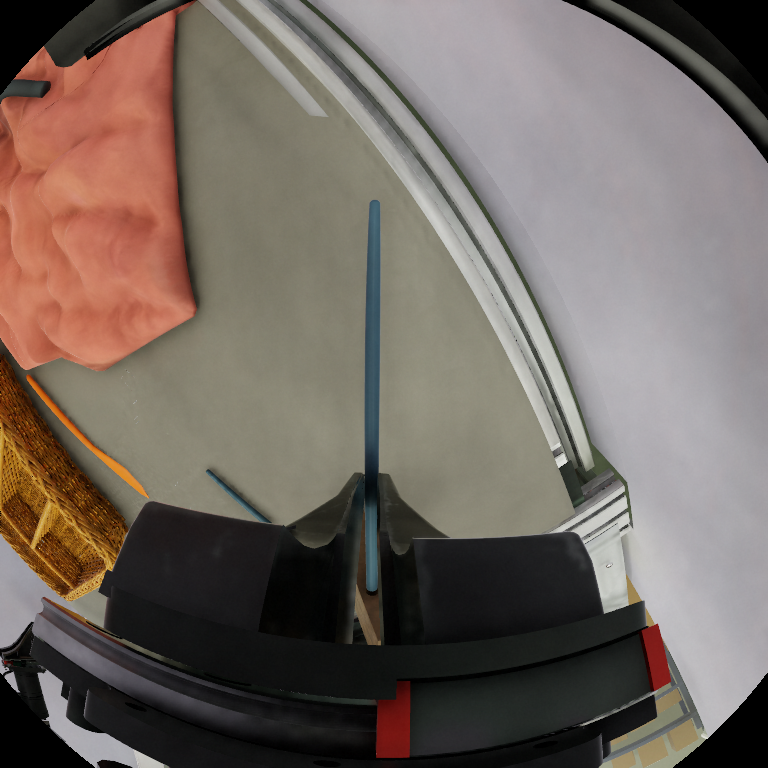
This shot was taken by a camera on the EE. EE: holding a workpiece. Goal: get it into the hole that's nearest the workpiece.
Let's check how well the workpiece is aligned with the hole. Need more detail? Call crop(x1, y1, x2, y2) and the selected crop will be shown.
crop(320, 520, 420, 620)
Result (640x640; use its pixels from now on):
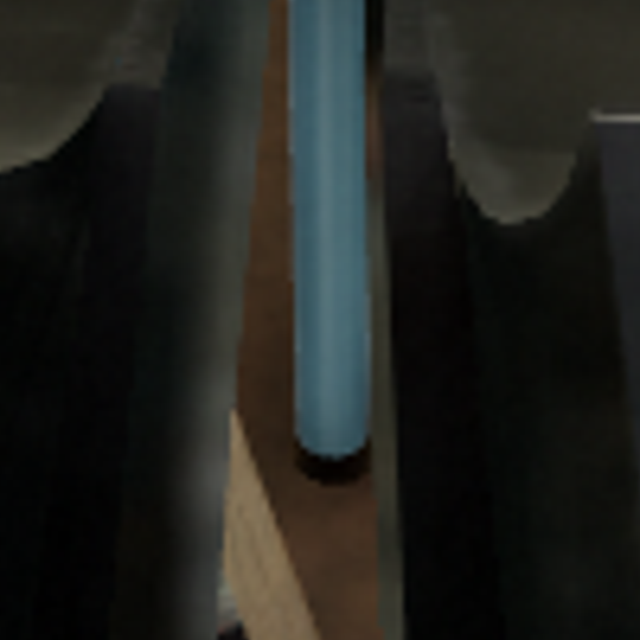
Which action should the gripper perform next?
It's lined up and straight, so slide it straight in.
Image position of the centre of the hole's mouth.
(334, 449)
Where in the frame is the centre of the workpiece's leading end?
(332, 434)
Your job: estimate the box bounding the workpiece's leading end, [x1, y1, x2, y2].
[297, 407, 368, 462]
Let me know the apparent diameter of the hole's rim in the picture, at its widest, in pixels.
90 px
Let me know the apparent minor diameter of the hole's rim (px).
71 px
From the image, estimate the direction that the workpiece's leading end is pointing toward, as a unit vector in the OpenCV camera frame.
[-0.02, 0.94, 0.35]
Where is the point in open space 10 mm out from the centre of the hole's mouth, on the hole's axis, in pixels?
(335, 394)
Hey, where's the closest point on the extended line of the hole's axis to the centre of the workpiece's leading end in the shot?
(334, 434)
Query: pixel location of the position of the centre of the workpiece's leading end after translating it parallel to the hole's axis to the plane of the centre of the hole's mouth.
(332, 449)
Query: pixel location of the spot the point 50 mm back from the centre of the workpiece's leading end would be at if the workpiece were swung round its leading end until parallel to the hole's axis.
(337, 95)
